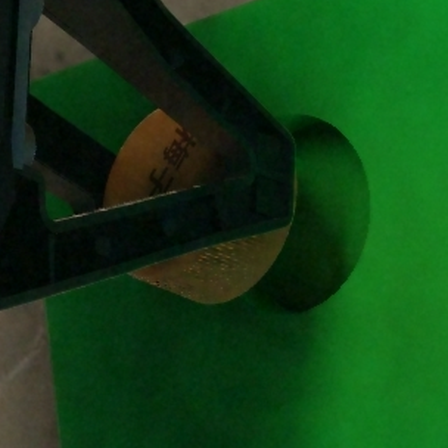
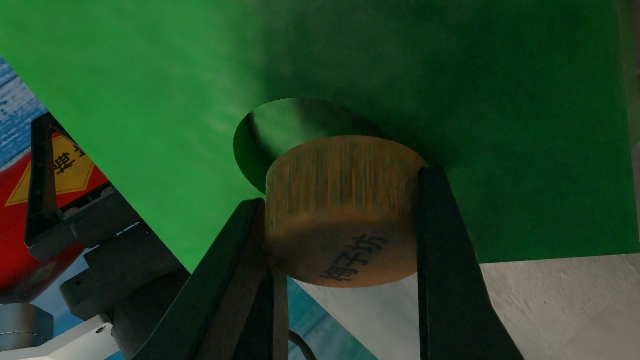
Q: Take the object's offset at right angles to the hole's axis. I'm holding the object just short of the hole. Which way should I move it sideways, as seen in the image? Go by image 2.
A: Left.
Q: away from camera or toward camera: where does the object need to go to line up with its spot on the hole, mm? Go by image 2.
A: away from camera, 2.8 mm
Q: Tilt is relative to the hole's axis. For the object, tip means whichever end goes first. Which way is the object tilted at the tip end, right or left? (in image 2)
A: Left
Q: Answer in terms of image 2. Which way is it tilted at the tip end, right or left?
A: left
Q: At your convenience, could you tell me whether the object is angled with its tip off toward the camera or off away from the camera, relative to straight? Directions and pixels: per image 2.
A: Toward
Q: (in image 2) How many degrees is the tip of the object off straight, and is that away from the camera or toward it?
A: 8°, toward the camera
